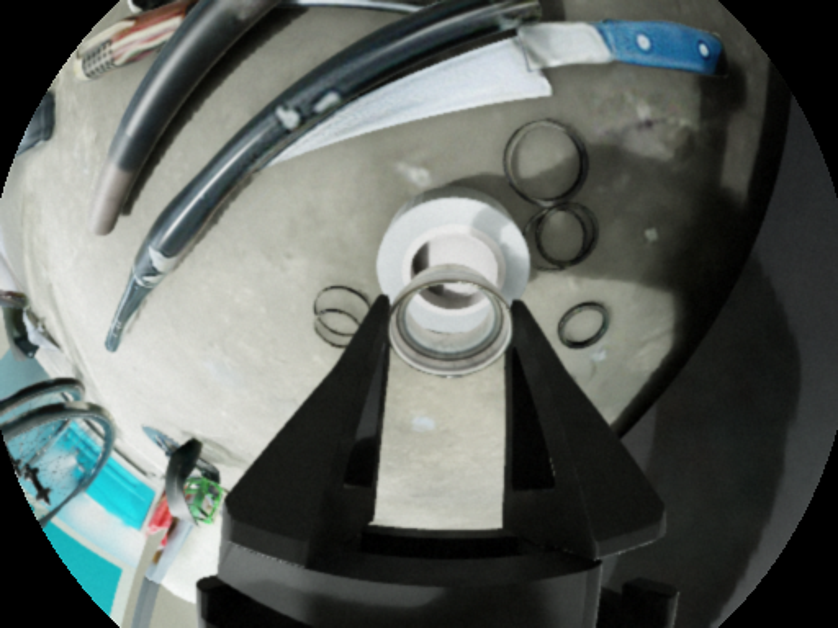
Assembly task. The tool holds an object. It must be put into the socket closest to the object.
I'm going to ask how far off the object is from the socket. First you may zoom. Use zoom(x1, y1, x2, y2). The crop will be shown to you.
zoom(290, 150, 520, 380)
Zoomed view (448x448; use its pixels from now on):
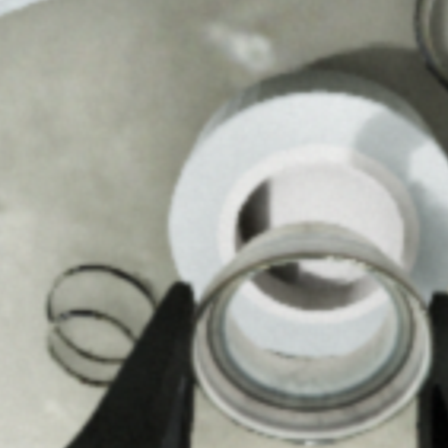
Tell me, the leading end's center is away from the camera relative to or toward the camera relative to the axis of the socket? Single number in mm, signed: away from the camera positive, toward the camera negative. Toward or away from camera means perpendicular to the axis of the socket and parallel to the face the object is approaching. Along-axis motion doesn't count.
-5.2
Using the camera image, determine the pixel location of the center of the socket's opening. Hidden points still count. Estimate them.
[318, 241]
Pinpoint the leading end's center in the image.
[310, 299]
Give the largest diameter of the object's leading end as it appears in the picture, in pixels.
177 px
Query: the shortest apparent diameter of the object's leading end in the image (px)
146 px
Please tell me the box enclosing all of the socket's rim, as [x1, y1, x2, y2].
[234, 162, 403, 311]
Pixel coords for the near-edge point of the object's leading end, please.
[306, 219]
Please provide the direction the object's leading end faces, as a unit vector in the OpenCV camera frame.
[0.06, -0.61, 0.79]
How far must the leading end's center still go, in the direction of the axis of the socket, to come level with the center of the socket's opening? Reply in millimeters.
31.5 mm
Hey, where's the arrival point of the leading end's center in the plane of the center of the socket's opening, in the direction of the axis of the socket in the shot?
[308, 222]
